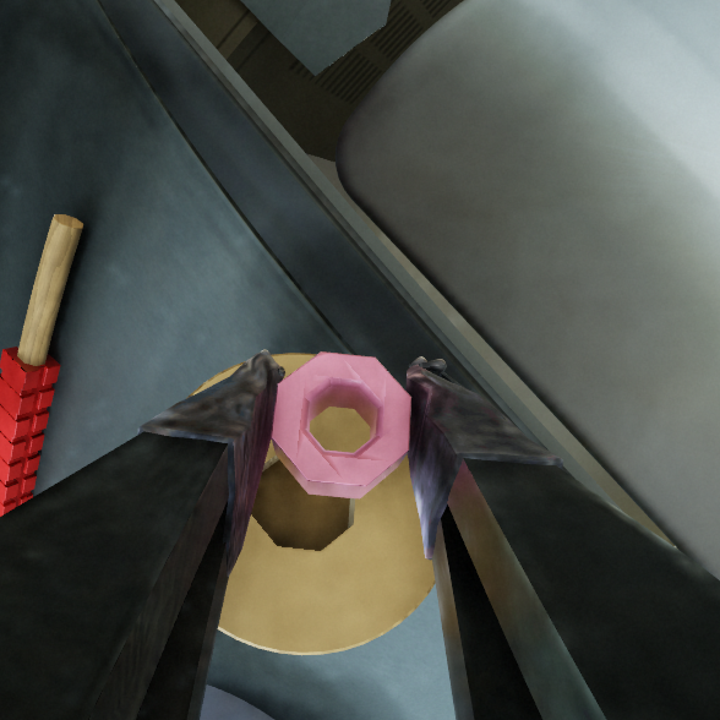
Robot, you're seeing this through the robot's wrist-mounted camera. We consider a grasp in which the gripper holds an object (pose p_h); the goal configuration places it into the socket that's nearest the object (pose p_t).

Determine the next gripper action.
Swing the object's rear end 5° to the right, pivoting on its leading end. Move the object 0.37 cm to the left and 0.67 cm toward the bottom of the picture. Then push it straight in.
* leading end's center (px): (339, 437)
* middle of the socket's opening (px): (303, 498)
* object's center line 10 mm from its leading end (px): (341, 422)
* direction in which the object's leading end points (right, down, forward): [-0.14, 0.49, 0.86]
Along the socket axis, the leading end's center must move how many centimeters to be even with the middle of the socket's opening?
Can't tell exactly when looking along the axis: roughly 1.90 to 3.20 cm. A look from the side would help.
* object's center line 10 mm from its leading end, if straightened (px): (347, 421)
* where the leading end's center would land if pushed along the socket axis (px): (323, 467)
